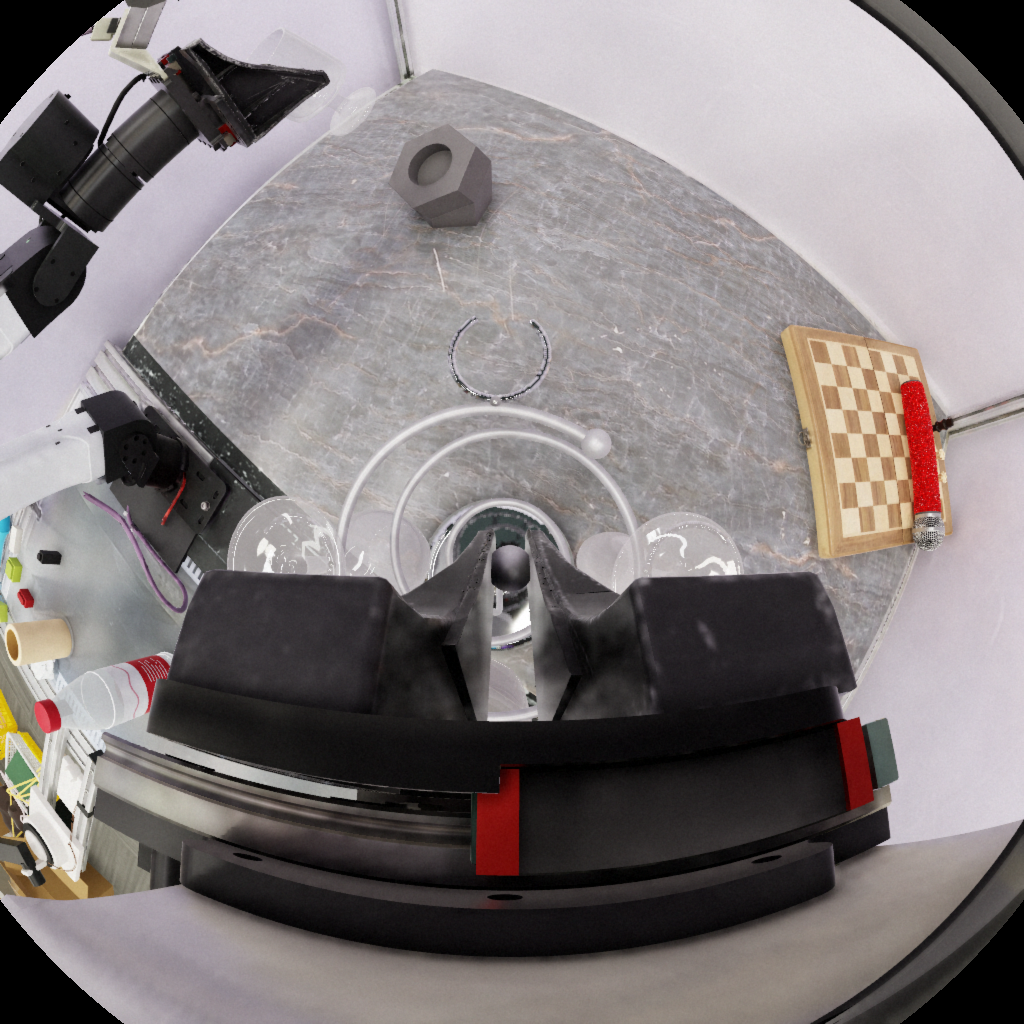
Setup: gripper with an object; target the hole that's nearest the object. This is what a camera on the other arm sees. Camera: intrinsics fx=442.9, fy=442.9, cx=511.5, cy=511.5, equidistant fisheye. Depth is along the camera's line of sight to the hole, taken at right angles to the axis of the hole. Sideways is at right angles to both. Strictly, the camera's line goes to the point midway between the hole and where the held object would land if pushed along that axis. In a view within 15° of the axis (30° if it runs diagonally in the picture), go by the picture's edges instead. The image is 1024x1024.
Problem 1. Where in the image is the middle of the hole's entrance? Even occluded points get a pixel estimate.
(429, 164)
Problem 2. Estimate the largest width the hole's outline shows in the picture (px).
50 px
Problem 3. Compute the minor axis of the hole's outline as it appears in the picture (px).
35 px
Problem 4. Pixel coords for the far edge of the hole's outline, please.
(415, 154)
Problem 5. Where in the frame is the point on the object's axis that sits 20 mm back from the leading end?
(338, 103)
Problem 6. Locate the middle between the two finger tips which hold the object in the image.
(304, 68)
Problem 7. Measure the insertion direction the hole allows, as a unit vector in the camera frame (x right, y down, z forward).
[0.37, -0.24, 0.90]
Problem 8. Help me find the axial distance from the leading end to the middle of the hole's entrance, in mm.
141.9 mm
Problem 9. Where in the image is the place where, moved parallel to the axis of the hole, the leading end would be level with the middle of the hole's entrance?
(433, 165)
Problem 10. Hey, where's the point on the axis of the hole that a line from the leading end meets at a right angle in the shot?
(350, 111)
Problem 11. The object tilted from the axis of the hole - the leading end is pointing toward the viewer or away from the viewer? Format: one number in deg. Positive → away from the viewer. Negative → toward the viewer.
-8
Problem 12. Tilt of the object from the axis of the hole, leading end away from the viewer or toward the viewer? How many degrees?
Toward, 8°
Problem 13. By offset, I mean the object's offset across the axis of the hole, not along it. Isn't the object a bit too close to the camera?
Yes
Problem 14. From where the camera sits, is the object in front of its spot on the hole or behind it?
in front
